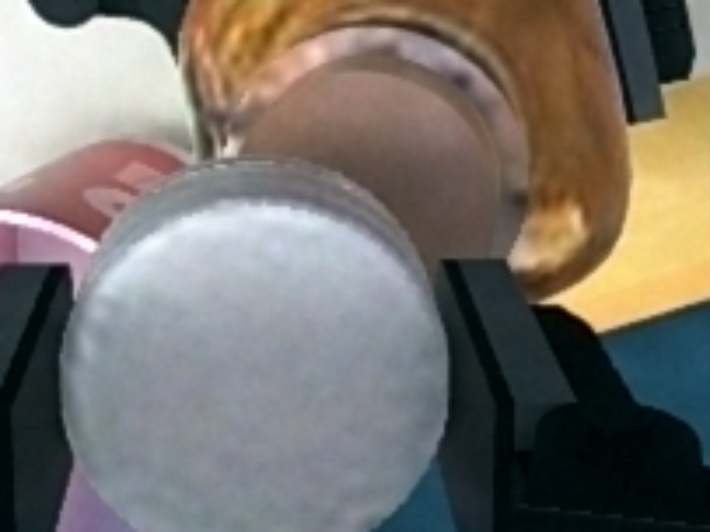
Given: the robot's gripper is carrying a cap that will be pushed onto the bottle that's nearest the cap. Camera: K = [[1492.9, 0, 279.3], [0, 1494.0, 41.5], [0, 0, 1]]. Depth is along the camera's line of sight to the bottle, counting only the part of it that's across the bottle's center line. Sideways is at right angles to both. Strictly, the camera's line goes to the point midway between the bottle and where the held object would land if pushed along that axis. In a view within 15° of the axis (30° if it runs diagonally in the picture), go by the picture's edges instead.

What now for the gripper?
Swing the cap's rear end 10.9° left and 5.9° farther from the camera, pivoting on its leading end. Shift the cap 5 mm right and 11 mm closer to the camera. Then slide it straight on.
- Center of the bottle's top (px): [362, 205]
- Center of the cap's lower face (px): [255, 325]
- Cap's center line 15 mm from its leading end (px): [255, 383]
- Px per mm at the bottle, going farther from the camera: 8.0
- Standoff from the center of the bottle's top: 18 mm
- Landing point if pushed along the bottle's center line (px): [287, 267]
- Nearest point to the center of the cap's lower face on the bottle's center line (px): [337, 257]
